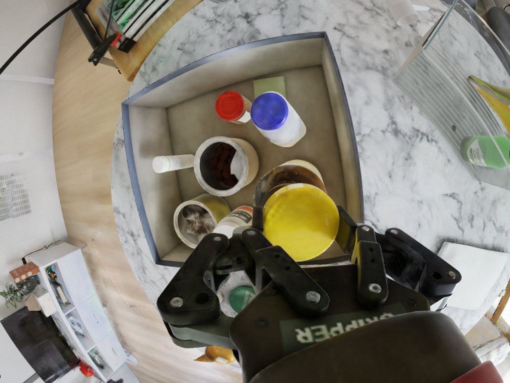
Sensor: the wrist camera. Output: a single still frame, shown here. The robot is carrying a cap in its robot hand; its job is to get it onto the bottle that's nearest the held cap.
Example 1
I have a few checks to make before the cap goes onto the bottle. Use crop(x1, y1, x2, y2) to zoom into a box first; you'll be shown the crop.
crop(230, 140, 390, 300)
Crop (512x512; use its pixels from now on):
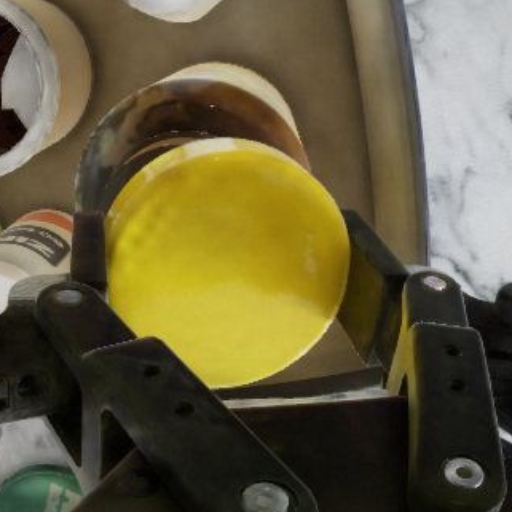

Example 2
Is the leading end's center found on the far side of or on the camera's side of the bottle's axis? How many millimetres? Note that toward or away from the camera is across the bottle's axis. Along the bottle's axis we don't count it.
8.2 mm to the camera's side

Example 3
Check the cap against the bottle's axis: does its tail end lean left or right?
Right

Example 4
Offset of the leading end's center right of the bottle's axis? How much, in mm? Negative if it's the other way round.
+11.2

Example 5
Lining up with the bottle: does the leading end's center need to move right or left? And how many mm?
11.2 mm left

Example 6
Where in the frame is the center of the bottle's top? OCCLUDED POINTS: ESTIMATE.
(180, 231)

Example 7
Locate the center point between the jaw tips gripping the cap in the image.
(211, 240)

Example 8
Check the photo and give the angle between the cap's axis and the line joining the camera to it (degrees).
23.6

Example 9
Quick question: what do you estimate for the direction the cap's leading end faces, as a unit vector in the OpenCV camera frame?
[0.02, -0.24, 0.97]

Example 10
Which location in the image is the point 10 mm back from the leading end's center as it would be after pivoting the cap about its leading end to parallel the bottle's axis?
(214, 269)
